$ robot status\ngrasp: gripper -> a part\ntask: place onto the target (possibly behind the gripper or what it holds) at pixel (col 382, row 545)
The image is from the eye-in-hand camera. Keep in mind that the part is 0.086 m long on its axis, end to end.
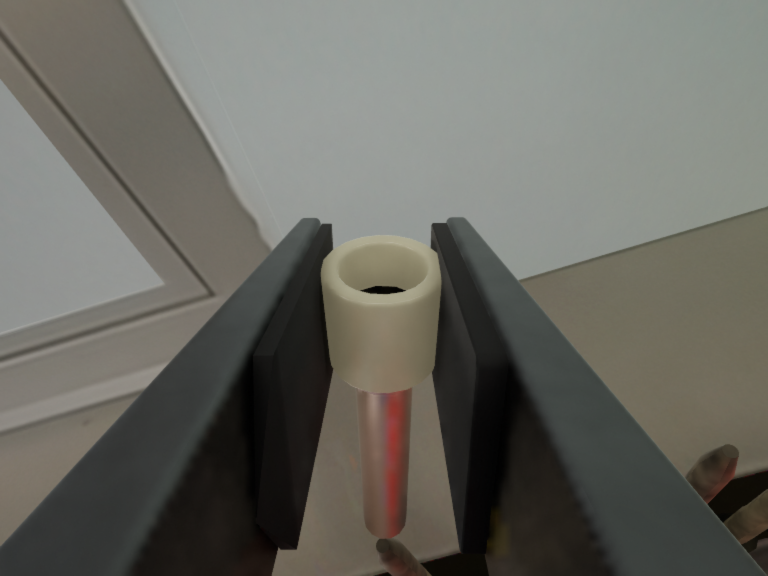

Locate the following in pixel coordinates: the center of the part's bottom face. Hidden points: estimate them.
(385, 516)
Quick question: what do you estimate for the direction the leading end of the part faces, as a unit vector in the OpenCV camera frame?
[0.01, 0.80, 0.60]
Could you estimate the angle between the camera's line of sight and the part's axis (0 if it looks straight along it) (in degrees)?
26
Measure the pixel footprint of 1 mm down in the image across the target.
3.9
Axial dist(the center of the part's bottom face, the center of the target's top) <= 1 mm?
No
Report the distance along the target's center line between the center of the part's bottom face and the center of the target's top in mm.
8 mm
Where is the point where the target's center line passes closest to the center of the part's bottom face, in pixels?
(376, 539)
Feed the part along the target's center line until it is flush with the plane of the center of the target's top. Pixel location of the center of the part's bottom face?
(391, 523)
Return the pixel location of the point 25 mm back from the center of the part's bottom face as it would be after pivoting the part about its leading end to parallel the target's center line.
(361, 489)
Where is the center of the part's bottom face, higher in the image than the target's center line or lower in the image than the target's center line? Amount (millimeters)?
6 mm higher
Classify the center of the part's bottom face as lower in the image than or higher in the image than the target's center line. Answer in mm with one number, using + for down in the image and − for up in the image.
-6
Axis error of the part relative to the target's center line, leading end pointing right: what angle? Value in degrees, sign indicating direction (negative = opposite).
-13
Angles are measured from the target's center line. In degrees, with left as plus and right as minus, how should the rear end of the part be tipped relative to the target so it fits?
+13°
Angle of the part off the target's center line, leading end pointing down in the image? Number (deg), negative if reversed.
12
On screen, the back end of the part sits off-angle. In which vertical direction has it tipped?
Up
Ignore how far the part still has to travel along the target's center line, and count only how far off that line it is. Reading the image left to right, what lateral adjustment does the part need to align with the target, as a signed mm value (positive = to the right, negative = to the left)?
-3 mm
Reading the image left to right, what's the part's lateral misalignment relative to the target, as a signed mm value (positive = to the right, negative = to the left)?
+3 mm
